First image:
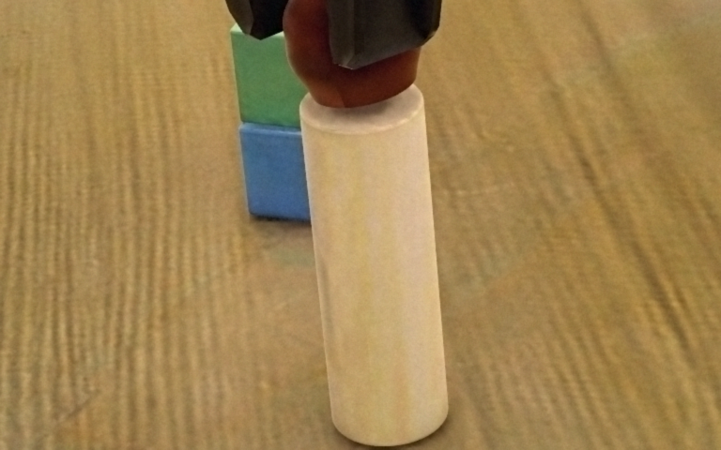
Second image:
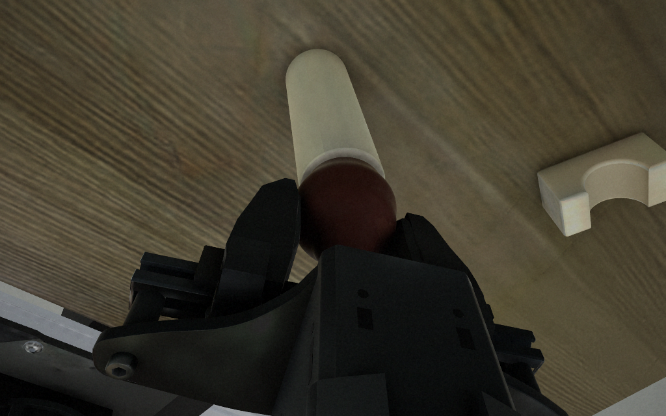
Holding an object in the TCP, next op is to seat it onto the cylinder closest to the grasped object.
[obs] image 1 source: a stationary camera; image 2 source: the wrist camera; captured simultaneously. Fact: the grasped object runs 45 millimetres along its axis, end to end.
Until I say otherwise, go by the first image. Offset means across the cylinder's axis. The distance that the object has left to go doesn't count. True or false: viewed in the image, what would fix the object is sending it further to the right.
False
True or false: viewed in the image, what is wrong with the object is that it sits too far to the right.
True
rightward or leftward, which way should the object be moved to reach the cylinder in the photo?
leftward
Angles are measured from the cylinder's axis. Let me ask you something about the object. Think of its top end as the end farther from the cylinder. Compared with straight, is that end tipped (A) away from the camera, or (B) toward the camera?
A
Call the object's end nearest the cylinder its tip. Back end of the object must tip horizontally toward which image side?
Right
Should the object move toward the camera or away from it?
toward
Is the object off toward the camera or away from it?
away
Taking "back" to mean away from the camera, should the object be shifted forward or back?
forward
